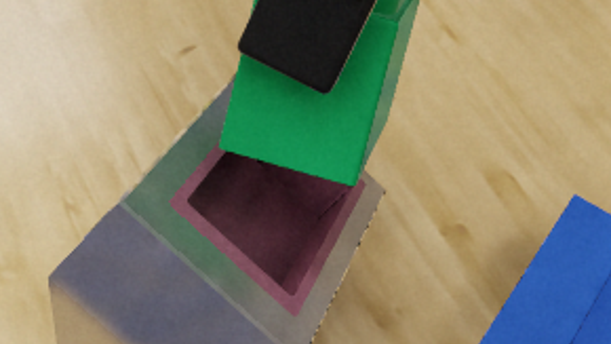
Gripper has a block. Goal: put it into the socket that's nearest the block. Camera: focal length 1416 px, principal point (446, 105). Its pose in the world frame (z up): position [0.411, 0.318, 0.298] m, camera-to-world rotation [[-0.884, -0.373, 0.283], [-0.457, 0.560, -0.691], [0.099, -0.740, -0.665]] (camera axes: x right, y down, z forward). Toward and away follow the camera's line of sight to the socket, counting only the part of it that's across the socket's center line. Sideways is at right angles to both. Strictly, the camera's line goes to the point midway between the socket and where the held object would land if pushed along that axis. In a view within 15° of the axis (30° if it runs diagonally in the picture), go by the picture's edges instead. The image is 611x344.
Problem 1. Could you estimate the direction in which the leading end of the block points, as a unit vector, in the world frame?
[-0.05, 0.48, -0.87]

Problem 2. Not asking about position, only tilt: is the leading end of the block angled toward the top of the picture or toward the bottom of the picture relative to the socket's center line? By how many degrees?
Down, 29°

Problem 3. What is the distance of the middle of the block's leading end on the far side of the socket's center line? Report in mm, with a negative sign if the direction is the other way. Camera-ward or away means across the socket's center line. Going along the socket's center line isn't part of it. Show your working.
Leading end at (310, 133), socket at (277, 192)
Gap along the axis ≈ 16.2 mm
Pushed straight in, it lands at (267, 176)
Its miss has a component of 4.0 px further from the camera
Scale that way ≈ 1.95 px/mm
Offset = 4.0 / 1.95 = 2.1 mm
Answer: 2.1

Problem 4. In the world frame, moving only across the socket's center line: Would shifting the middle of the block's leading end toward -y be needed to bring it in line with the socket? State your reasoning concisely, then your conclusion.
Move toward the bottom of the picture ≈ 4.6 mm, along [-0.87, 0.04, -0.49]
Move further from the camera ≈ -2.1 mm, along [0.17, -0.90, -0.39]
y: 4.6 × 0.04 + -2.1 × -0.9 = 2.1 mm
Answer: No

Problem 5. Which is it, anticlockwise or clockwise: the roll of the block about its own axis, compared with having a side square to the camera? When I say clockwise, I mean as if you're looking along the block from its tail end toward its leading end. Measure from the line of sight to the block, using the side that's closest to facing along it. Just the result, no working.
Clockwise

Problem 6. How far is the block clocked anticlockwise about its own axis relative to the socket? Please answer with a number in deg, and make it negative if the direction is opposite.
1

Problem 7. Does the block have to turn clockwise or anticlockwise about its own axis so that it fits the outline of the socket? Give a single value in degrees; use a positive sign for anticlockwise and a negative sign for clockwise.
-1

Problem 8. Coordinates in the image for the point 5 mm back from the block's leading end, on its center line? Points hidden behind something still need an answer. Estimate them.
(315, 113)

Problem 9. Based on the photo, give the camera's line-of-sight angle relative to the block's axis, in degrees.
74°

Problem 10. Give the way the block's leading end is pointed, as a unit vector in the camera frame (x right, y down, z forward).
[-0.26, 0.94, 0.23]
